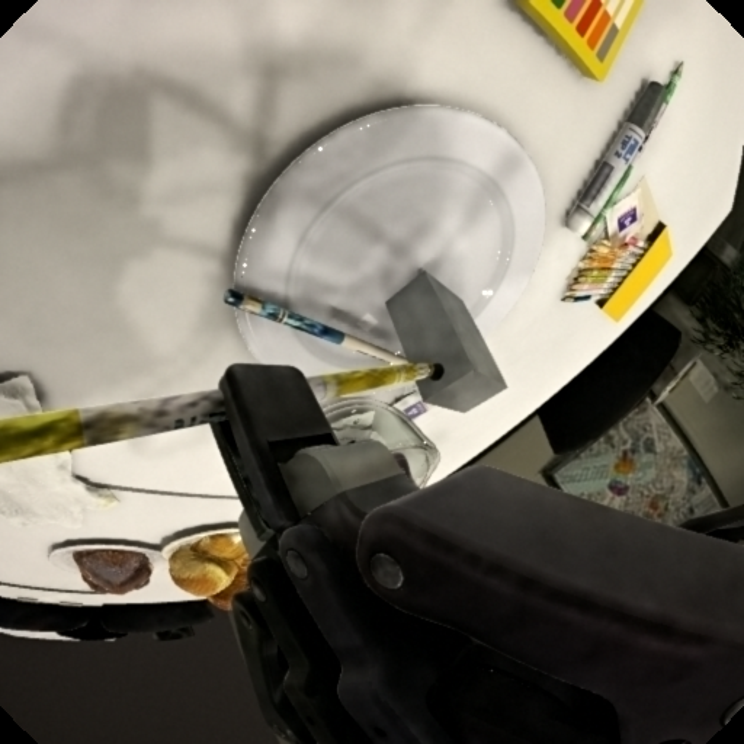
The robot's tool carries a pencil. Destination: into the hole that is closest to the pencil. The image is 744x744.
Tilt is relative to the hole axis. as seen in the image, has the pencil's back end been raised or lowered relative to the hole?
it's been lowered.
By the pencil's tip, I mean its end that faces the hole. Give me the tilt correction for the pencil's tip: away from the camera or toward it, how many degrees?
Toward the camera, 13°
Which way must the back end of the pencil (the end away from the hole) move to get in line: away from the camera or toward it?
Away from the camera
